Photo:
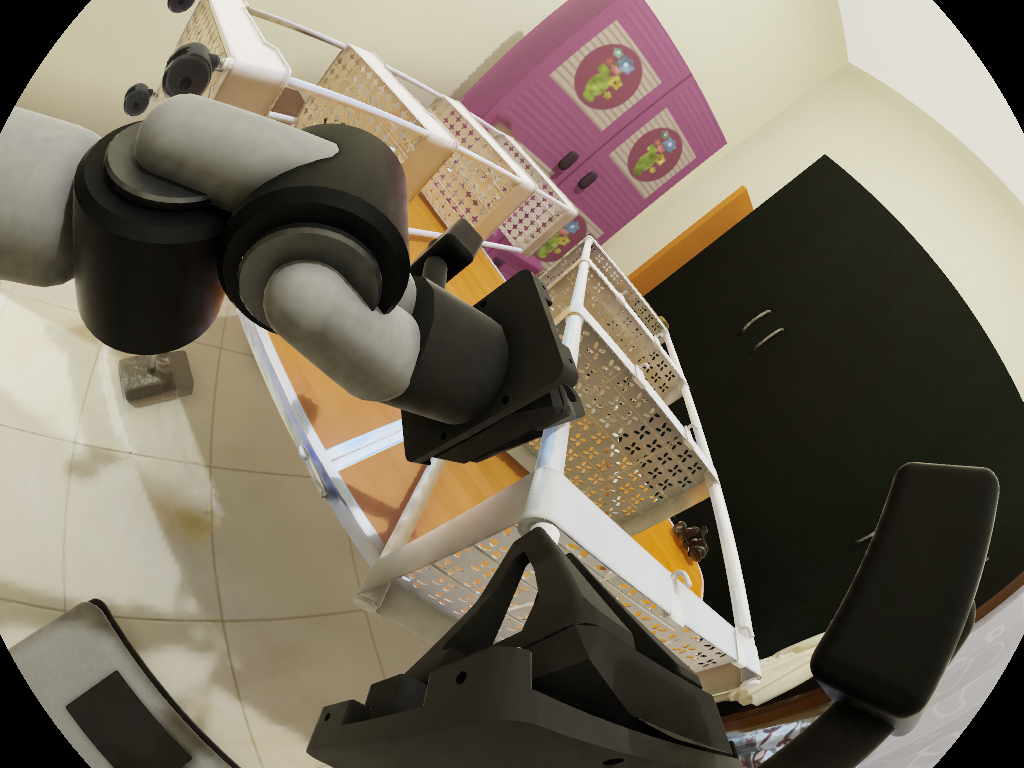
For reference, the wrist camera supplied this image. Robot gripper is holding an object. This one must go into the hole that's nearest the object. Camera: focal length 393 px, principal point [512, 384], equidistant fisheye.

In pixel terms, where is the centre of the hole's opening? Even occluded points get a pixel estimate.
[537, 531]
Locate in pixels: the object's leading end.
[545, 531]
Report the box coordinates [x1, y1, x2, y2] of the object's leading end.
[530, 521, 560, 540]
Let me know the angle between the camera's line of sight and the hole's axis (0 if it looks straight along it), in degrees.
52 degrees
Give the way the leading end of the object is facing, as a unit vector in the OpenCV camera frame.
[0.26, -0.48, 0.84]
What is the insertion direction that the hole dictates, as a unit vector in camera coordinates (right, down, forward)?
[0.21, -0.49, 0.85]
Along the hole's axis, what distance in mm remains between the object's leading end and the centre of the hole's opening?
2.2 mm
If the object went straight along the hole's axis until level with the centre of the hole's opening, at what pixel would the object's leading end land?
[546, 527]
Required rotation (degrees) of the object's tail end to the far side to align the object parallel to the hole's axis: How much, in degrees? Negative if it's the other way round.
0
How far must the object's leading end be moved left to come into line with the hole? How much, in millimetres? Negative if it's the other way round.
3.3
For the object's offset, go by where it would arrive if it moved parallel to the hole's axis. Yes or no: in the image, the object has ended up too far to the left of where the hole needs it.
No
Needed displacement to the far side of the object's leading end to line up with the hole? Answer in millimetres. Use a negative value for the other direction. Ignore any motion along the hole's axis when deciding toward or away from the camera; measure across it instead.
4.2
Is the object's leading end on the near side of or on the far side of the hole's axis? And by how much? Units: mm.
near side, 4.2 mm
